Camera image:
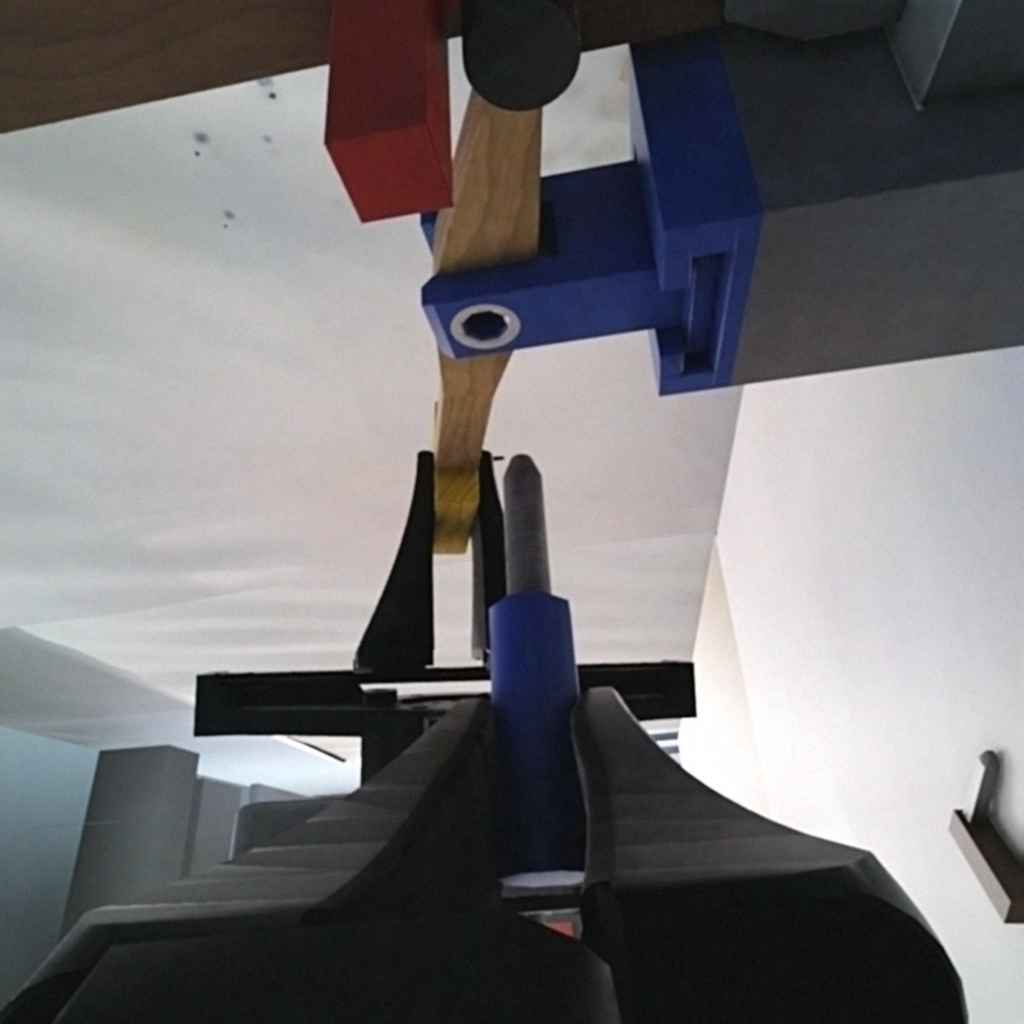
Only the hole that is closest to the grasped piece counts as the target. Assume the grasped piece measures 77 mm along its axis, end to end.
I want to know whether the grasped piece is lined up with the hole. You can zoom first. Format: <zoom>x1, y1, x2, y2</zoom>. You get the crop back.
<zoom>380, 270, 740, 630</zoom>
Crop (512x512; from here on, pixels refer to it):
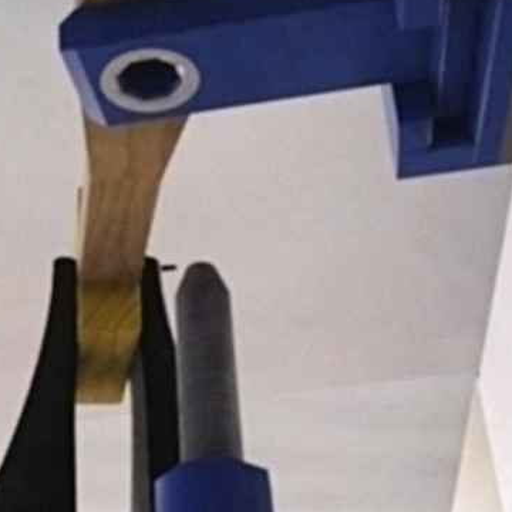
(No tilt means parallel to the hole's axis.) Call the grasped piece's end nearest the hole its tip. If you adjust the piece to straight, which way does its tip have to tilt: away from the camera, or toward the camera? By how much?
Toward the camera, 11 degrees
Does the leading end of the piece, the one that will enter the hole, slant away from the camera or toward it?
away
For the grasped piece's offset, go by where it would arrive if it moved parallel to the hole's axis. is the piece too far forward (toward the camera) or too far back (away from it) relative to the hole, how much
too far back, 4 mm
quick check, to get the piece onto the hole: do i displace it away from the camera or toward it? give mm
toward the camera, 4 mm
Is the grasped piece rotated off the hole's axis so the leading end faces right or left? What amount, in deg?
right, 1°
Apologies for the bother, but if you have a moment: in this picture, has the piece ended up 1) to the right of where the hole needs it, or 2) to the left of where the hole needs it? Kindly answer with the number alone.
1
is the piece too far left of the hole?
no
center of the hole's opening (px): [149, 81]
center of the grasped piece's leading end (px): [200, 269]
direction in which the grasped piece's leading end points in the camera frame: [-0.04, -0.82, 0.57]
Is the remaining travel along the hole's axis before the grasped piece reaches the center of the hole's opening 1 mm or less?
no
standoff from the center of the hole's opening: 31 mm
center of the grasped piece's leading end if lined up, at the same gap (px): [162, 260]
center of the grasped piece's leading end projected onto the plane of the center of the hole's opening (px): [185, 93]
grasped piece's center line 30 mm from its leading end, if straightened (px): [218, 471]
